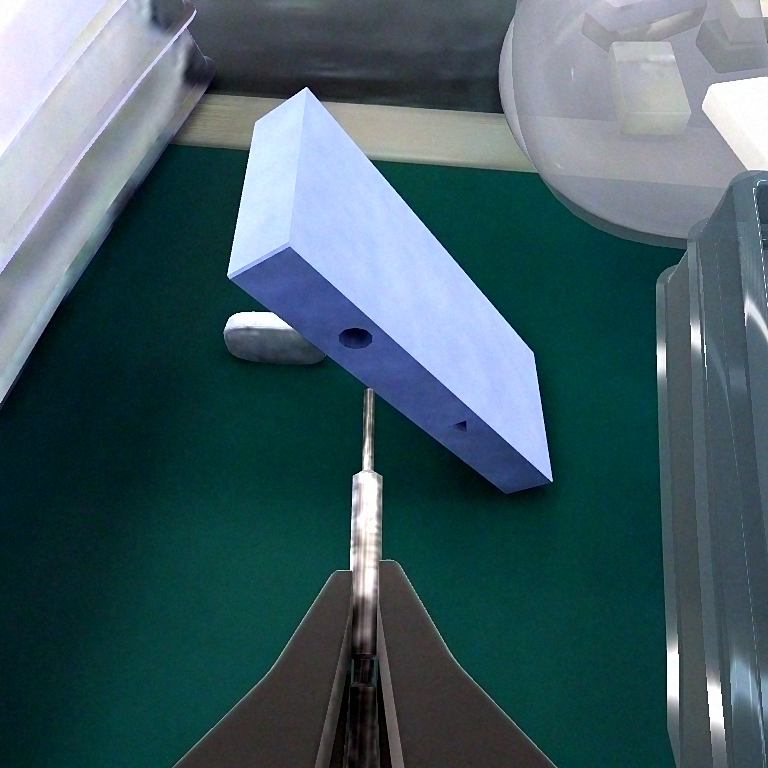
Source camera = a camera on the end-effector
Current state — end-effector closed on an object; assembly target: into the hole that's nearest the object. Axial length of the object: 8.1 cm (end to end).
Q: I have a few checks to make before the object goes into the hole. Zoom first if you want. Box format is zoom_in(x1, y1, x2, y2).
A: zoom_in(160, 230, 480, 550)
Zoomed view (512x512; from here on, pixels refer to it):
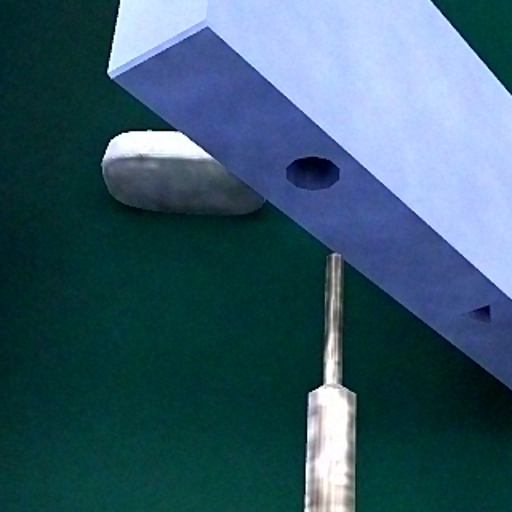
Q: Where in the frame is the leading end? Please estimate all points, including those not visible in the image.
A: x=335, y=255
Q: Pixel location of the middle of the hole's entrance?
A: x=312, y=173
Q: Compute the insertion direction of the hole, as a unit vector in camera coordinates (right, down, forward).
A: [0.00, -0.83, 0.56]
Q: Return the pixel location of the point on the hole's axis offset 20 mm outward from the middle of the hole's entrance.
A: x=308, y=297
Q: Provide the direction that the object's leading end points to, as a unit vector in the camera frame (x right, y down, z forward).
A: [0.01, -0.88, 0.47]
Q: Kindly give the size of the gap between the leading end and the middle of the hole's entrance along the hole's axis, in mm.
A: 15.9
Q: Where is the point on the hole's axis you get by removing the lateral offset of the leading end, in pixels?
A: x=309, y=270
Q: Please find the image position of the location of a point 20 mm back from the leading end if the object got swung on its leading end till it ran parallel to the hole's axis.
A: x=332, y=397
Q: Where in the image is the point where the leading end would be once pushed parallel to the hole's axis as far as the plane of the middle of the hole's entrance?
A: x=337, y=157
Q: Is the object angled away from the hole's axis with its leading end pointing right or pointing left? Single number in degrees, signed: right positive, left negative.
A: 0
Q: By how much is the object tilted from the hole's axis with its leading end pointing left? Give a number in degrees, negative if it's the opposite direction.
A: 0
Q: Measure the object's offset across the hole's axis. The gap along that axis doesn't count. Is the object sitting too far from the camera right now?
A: No
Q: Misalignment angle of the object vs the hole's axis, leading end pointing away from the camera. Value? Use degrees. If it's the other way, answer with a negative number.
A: -6
